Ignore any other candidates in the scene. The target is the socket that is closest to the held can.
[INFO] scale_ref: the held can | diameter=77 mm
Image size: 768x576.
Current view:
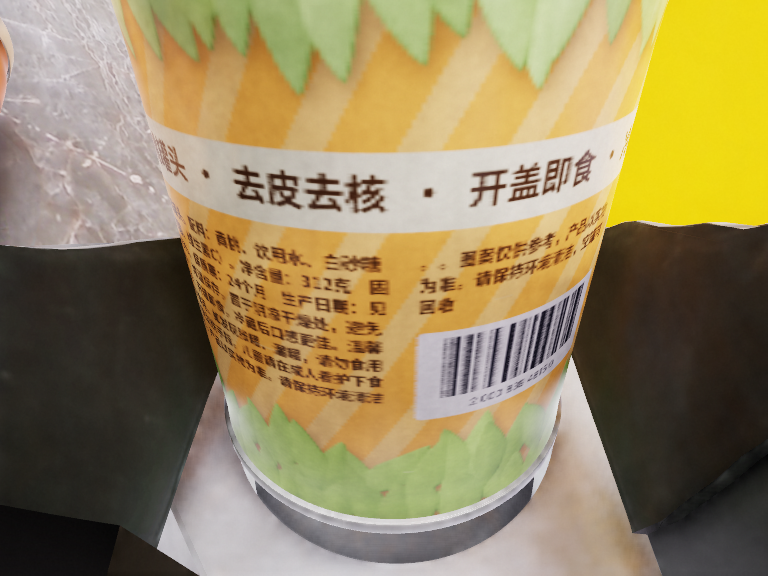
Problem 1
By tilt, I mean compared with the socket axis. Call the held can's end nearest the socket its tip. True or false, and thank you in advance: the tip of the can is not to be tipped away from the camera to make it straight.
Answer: False
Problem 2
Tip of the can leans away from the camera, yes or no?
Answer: No
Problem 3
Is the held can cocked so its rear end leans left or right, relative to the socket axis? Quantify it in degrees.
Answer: 1 degree left
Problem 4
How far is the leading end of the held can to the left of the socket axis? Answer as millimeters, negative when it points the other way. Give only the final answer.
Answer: 0.5
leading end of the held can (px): (391, 377)
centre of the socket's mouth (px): (393, 391)
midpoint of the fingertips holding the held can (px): (392, 231)
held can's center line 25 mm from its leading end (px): (391, 290)
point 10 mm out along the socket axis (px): (393, 367)
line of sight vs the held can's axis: 46 degrees
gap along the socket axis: 6.7 mm
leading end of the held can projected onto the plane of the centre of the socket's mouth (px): (391, 393)
